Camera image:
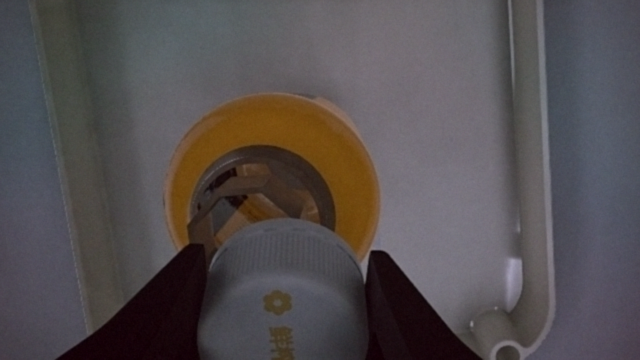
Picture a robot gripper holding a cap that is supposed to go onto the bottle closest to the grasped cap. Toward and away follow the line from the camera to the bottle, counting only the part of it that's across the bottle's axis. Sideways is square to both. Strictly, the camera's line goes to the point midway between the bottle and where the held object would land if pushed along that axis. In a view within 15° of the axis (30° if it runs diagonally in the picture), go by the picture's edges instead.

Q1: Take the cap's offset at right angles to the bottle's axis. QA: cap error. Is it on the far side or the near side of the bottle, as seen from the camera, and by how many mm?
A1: Far side, 2.1 mm
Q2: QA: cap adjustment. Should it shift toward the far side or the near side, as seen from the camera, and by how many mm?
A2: Near side, 2.1 mm
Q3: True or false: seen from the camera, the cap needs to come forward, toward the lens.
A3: True
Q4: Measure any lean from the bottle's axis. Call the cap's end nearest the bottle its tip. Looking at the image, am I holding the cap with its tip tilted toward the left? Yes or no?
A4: Yes
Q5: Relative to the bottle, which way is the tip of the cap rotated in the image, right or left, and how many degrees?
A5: Left, 10 degrees
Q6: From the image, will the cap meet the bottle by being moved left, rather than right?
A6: Yes
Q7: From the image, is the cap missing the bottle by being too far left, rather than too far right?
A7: No
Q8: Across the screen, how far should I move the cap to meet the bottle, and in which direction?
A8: 11.1 mm to the left
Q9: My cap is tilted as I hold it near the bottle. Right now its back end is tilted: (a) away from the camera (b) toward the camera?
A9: a
